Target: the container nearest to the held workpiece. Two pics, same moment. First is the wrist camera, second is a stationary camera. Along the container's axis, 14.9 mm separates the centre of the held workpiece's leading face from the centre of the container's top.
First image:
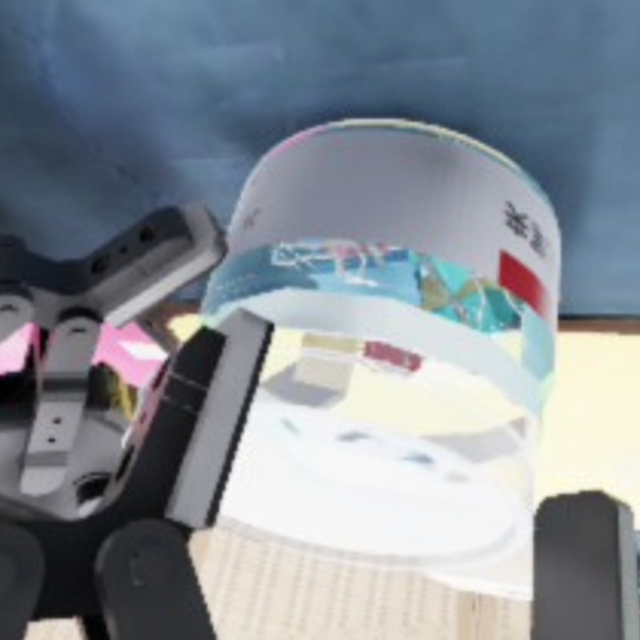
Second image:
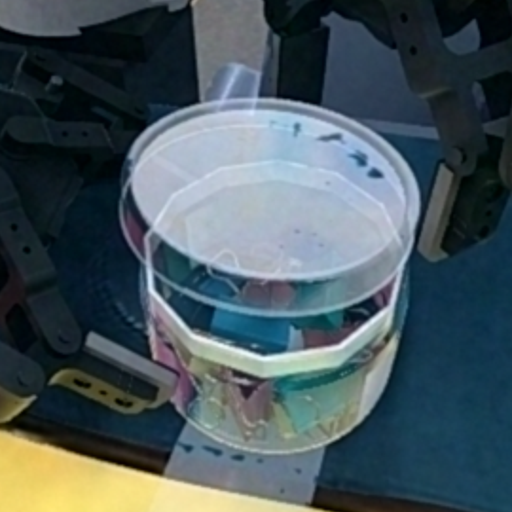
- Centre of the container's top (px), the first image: [359, 409]
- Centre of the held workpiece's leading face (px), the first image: [327, 452]
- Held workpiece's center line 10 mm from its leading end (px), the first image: [320, 490]
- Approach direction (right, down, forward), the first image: [0.23, -0.84, 0.50]
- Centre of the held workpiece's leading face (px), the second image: [265, 203]
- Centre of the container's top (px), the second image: [273, 245]
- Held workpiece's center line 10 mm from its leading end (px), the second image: [268, 181]
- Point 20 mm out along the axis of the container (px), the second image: [274, 207]
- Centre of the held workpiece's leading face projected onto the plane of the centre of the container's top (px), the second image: [265, 231]
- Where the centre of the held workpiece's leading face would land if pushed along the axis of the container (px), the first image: [339, 400]

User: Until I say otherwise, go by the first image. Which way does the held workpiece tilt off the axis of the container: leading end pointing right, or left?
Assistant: Left

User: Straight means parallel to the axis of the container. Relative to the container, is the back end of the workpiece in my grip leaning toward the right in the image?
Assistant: Yes

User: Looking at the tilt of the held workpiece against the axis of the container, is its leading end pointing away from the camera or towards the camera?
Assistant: Away

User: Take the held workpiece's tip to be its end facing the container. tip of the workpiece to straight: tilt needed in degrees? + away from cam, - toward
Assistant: -7°

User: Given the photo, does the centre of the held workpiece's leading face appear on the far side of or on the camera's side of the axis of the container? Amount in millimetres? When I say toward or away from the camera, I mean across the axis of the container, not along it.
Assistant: Camera's side, 4.3 mm

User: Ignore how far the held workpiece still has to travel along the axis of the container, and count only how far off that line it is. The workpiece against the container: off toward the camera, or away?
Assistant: toward the camera
